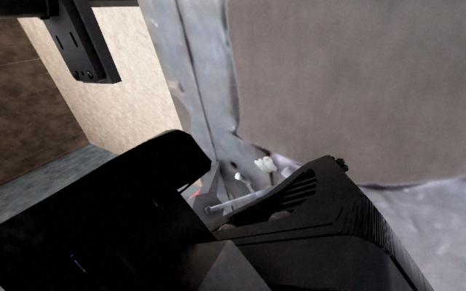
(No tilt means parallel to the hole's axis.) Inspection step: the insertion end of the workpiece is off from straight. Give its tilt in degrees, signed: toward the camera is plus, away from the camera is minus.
4.3°
